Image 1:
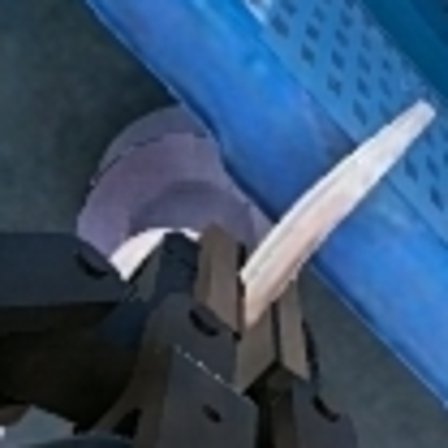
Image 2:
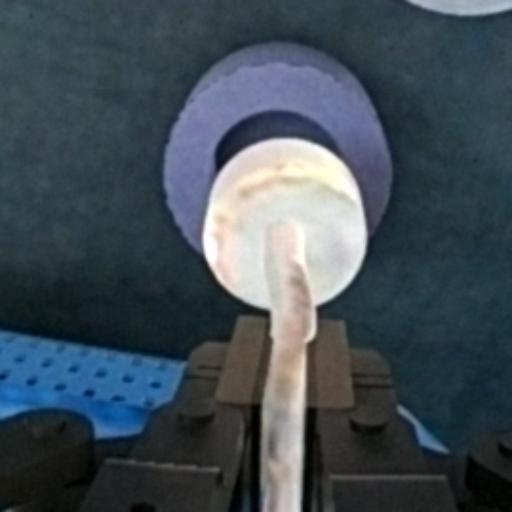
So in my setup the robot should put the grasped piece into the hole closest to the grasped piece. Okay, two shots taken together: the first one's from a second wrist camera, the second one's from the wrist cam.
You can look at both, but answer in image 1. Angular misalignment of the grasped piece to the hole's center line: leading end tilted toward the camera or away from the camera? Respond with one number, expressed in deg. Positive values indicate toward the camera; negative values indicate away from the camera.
-6

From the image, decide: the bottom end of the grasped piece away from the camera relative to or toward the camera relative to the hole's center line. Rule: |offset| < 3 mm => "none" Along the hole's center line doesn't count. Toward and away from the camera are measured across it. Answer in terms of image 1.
none

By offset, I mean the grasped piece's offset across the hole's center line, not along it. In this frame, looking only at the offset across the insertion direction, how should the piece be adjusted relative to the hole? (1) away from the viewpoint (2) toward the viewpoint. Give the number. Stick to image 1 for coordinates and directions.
2

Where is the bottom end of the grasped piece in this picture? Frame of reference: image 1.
(169, 296)

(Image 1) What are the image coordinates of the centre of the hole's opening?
(189, 245)

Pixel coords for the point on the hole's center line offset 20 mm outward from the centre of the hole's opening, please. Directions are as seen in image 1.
(187, 273)

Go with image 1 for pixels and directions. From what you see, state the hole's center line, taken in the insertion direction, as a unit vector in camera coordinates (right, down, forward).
[-0.04, -0.34, 0.94]

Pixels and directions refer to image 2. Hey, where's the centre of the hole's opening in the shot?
(276, 176)

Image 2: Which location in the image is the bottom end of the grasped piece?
(285, 206)

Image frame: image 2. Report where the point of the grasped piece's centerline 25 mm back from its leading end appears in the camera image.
(284, 264)

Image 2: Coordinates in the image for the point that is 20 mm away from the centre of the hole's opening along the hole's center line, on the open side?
(275, 202)

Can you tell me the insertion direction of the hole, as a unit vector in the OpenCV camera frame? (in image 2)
[-0.05, -0.29, 0.95]

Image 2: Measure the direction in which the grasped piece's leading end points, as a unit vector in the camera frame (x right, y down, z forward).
[-0.05, -0.41, 0.91]

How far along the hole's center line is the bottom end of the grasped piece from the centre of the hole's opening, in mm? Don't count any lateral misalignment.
31.7 mm

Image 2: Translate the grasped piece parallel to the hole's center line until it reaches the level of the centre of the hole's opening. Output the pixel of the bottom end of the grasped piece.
(286, 165)

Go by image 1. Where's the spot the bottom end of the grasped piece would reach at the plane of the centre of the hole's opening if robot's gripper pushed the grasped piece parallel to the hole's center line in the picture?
(175, 249)

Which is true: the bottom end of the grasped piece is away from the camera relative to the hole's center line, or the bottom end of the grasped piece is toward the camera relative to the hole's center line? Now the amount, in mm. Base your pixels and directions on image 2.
3.0 mm toward
